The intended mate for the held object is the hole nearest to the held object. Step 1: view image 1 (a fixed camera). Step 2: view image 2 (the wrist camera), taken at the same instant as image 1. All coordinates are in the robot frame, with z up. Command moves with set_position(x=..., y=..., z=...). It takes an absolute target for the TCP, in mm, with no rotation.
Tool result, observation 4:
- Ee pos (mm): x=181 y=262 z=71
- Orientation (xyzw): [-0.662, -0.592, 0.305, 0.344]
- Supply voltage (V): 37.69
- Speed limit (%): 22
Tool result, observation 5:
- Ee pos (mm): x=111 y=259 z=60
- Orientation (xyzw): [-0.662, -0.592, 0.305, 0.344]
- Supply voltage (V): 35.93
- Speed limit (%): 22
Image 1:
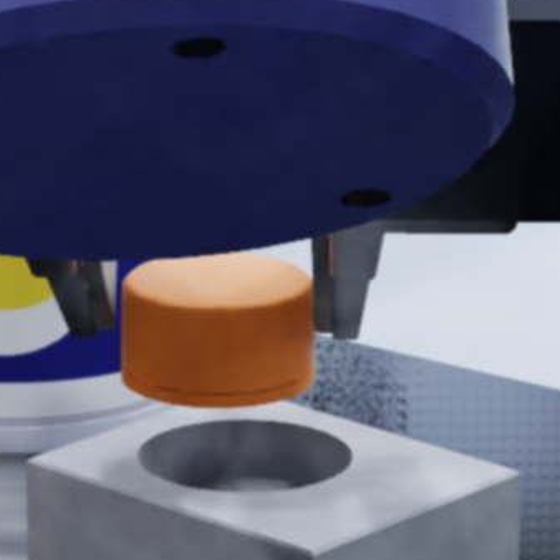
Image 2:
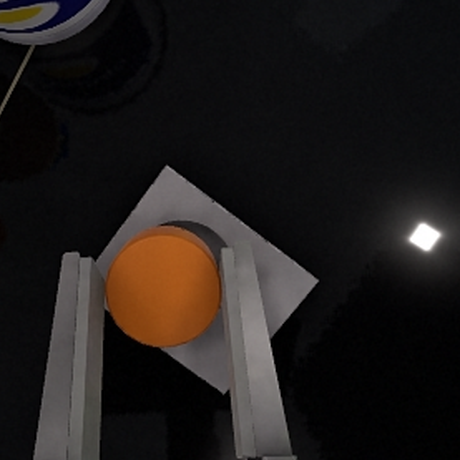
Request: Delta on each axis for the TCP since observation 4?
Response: x=-70 y=-3 z=-11
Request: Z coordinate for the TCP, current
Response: 60 mm
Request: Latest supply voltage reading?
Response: 35.93 V
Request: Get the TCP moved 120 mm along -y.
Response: set_position(x=111, y=139, z=60)
